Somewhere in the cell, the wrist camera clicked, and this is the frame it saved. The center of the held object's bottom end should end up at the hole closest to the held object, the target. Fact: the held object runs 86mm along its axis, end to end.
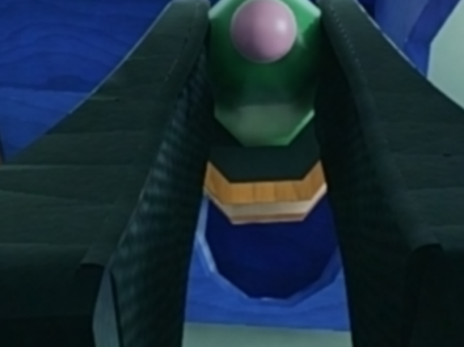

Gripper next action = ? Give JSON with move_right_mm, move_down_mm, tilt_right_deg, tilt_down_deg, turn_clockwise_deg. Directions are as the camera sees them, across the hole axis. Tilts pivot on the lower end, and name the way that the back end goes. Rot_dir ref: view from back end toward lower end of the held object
{"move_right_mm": 3.0, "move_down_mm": 14.1, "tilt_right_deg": 1, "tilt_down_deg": 0, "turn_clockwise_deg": 0}

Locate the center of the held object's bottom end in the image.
(266, 134)

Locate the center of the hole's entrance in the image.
(274, 207)

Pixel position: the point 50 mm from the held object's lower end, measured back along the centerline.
(264, 82)

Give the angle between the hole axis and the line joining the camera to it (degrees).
5.4°

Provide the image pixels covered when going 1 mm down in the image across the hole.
3.9

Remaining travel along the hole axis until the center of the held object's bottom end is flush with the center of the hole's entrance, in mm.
Unclear when looking along the axis: probably 20 to 42 mm. A look from the side would settle it.

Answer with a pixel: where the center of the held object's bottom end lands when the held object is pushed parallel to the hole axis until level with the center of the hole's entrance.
(265, 154)

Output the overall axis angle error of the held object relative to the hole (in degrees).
0.5°
